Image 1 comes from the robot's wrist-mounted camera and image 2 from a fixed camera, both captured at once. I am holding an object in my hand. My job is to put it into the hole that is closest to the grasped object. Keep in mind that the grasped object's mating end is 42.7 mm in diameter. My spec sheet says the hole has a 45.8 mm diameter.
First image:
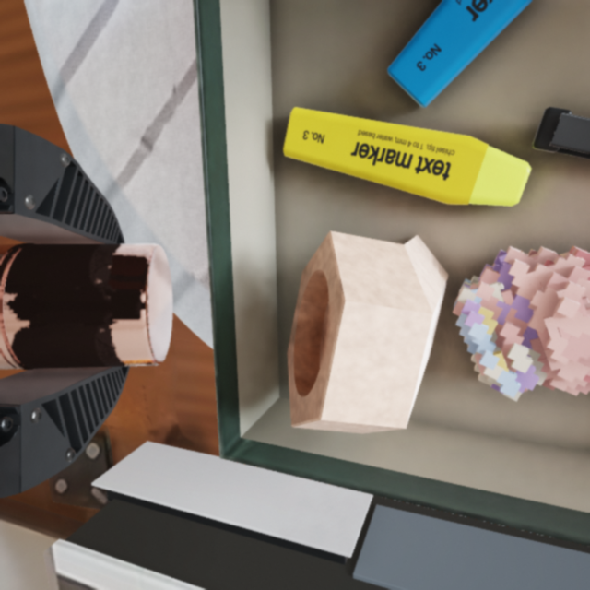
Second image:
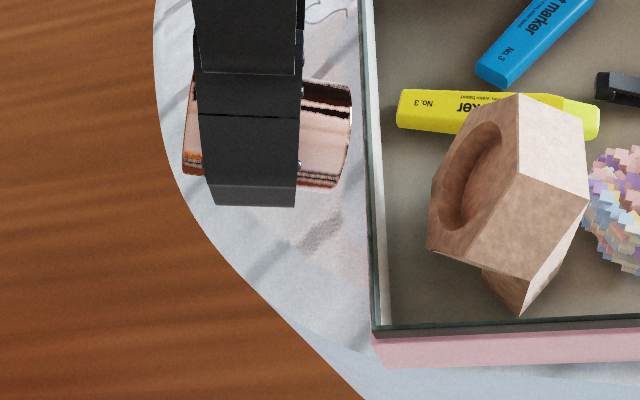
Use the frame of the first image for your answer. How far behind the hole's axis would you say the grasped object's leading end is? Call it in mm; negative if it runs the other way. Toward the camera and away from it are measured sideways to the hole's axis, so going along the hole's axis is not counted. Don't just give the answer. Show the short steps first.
The first image: leading end at x=161, y=304, hole at x=309, y=332
The second image: leading end at x=337, y=139, hole at x=467, y=176
Let g be the gap along the axis, d the offset away from the first image's camera, and s the offset downward in the first image
s ≈ -2.5 mm
In the first image it looks 53.0 mm out along the axis: 0.97 g + 0.24 d = 53.0
In the second image it looks 4.8 mm across the axis (down is positive): 0.81 d + 0.58 s = 4.8
Solving: g = 52.7 mm, d = 7.7 mm
Answer: 7.7
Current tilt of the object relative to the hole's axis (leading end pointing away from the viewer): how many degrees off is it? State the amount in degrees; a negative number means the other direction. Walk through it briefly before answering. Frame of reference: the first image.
If it were straight, the object would be seen about 95° from end-on
It's seen about 102° from end-on
Its back end leans 102 - 95 = 7° away from the viewer, so its leading end points toward the viewer
Answer: -7
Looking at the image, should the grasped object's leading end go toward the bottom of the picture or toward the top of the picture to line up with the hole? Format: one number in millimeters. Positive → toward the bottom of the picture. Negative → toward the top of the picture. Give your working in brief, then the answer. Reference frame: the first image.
Leading end at x=161, y=304, hole at x=309, y=332
Gap along the axis ≈ 52.7 mm
Pushed straight in, it lands at x=305, y=324
Its miss has a component of 6.9 px toward the top of the picture
Scale that way ≈ 2.72 px/mm
Offset = 6.9 / 2.72 = 2.5 mm
Answer: 2.5
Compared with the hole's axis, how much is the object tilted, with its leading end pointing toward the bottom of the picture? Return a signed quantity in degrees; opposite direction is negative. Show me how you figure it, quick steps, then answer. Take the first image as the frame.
Leading end at x=161, y=304
50 mm back along its center line: x=14, y=306
If it were straight, that would be at x=7, y=282
The difference has a component of 23.0 px toward the bottom of the picture
At about 2.96 px/mm, that's 23.0 / 2.96 = 7.8 mm
Its back end leans asin(7.8 / 50) = 9° that way, so its leading end points toward the top of the picture
Answer: -9
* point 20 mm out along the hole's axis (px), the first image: x=254, y=324
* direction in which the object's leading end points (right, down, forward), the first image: [1.00, -0.01, 0.07]
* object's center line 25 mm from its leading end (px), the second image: x=274, y=129
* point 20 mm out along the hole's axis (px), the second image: x=422, y=158
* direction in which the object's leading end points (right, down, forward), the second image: [0.97, 0.13, 0.20]
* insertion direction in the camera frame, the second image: [0.93, 0.33, 0.18]
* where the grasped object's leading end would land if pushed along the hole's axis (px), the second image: x=456, y=184
